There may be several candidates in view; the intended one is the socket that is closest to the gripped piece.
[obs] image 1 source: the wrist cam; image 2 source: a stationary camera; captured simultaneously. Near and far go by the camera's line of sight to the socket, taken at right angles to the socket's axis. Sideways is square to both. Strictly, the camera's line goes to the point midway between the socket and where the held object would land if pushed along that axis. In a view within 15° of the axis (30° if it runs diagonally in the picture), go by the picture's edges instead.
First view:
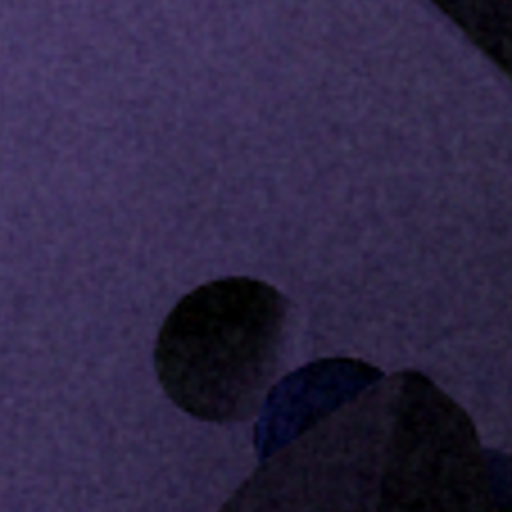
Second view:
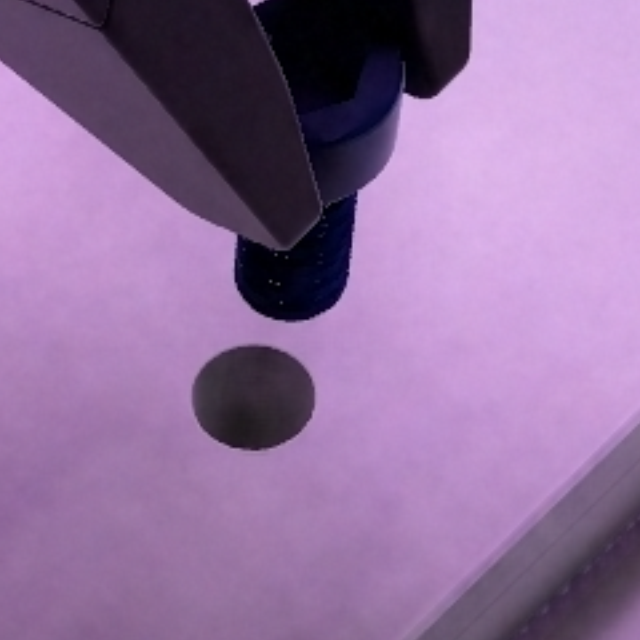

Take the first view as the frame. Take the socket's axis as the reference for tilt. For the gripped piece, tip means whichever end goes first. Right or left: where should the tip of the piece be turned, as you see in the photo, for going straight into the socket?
right

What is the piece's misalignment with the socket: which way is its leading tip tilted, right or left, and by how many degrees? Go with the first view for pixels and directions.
Left, 5 degrees

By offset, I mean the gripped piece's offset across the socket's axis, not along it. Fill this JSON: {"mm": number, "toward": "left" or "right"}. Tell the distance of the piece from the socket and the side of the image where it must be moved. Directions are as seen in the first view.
{"mm": 2.7, "toward": "left"}

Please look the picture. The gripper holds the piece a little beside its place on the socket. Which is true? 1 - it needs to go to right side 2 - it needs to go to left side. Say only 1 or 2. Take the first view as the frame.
2

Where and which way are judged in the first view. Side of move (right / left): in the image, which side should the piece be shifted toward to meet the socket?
Left

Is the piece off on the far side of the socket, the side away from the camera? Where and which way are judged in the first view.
No
